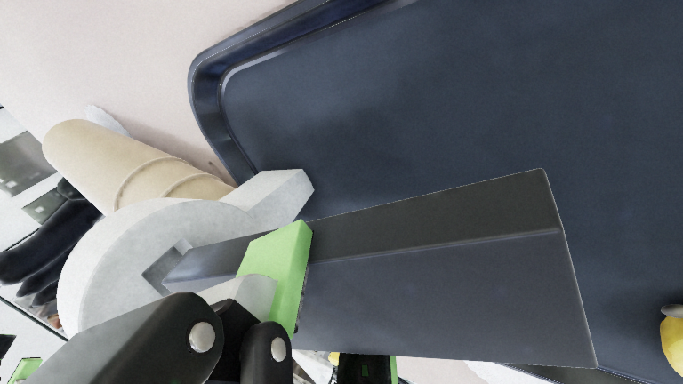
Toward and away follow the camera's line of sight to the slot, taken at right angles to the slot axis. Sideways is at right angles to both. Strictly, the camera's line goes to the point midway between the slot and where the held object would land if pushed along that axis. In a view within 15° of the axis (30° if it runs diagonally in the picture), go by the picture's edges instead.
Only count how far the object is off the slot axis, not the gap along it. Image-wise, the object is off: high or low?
High

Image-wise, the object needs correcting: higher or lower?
Lower

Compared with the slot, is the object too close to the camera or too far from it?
Too far

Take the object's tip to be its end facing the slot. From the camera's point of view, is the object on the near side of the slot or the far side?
The far side.

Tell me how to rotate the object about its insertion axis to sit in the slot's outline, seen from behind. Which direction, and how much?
Clockwise, 3 degrees

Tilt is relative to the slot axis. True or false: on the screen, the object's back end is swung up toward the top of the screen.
True
